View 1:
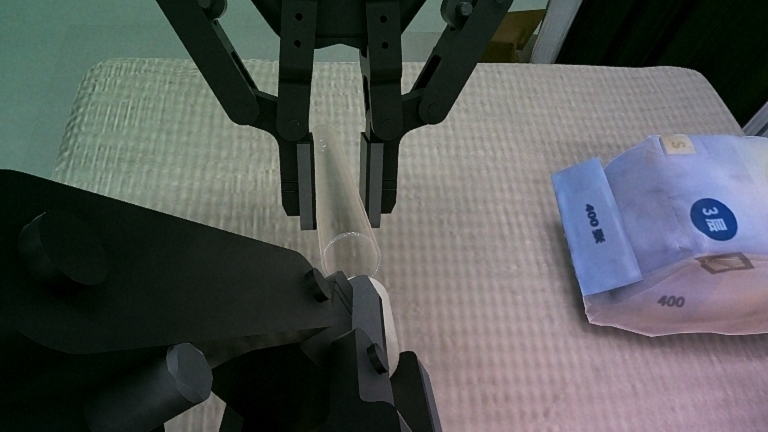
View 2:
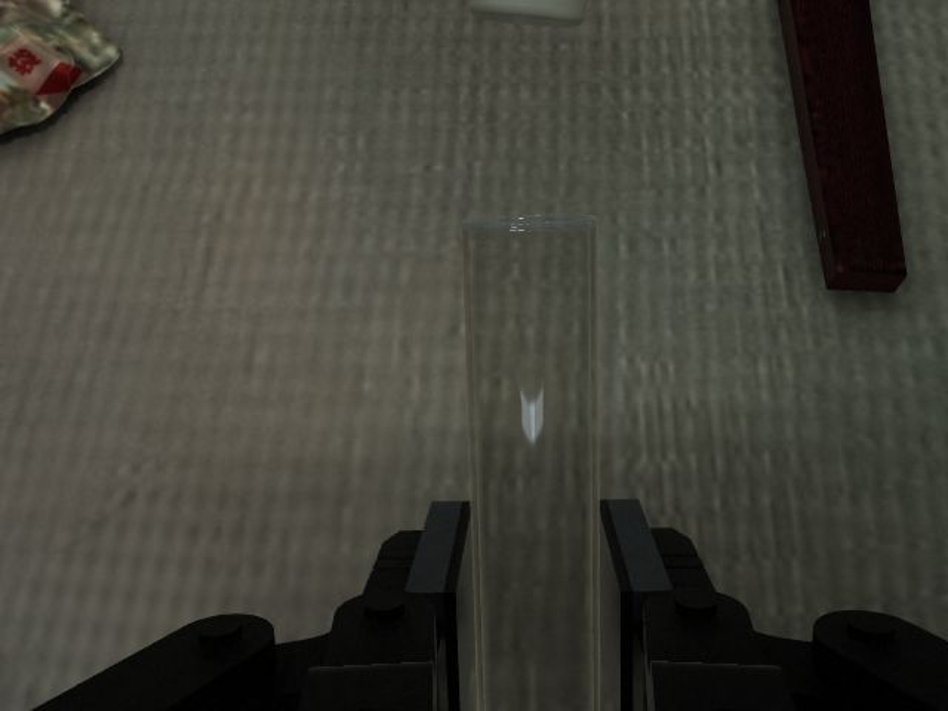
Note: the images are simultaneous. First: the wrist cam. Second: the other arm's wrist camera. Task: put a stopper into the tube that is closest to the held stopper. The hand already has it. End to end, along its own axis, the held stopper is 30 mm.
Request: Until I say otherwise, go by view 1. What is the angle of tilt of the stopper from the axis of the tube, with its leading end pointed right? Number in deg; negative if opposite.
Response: +6.6

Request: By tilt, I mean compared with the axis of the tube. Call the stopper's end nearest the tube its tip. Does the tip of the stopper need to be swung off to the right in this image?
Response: No.

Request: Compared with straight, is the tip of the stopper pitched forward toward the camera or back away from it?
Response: The tip is pitched back away from the camera.

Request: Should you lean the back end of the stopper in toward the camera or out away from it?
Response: away
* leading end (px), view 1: (360, 300)
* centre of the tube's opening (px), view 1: (351, 261)
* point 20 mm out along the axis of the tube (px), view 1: (358, 288)
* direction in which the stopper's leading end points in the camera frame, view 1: [-0.03, -0.30, 0.95]
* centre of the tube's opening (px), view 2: (528, 218)
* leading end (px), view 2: (525, 21)
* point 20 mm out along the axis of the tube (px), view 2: (526, 77)
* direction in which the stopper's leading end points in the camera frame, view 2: [-0.10, 0.96, 0.25]
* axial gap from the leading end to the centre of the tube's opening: 27.5 mm
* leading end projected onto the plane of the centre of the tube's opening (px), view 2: (529, 218)
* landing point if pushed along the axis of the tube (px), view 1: (351, 260)
